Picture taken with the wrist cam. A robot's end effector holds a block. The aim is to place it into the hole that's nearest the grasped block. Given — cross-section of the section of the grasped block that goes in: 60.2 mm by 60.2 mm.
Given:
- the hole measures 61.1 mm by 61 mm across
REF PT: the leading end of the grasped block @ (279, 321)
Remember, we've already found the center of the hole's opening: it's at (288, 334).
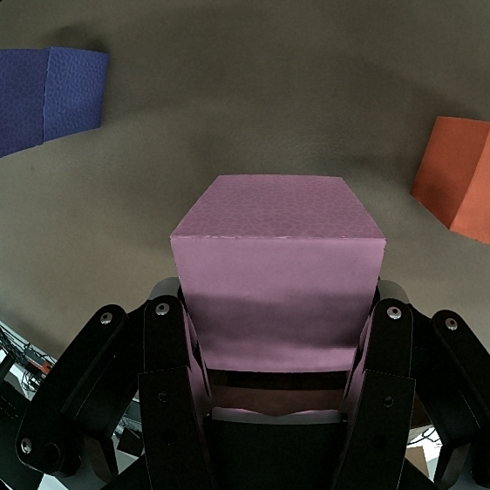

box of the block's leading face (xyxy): [207, 281, 350, 371]
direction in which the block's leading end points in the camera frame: [-0.01, 0.86, 0.51]
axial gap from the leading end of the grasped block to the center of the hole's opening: 2.5 mm
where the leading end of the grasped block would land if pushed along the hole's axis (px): (279, 325)
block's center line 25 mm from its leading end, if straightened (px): (279, 282)

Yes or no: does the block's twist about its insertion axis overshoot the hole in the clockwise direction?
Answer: No

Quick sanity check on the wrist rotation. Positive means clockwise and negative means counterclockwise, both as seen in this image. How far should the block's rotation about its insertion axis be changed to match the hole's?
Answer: 2.0°

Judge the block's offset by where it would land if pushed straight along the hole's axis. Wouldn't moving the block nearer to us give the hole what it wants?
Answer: Yes

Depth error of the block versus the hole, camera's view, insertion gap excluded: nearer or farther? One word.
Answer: farther

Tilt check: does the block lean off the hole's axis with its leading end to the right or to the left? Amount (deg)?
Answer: 0.9 degrees left

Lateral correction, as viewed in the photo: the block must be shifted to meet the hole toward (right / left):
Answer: Right

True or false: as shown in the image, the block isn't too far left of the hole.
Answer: False
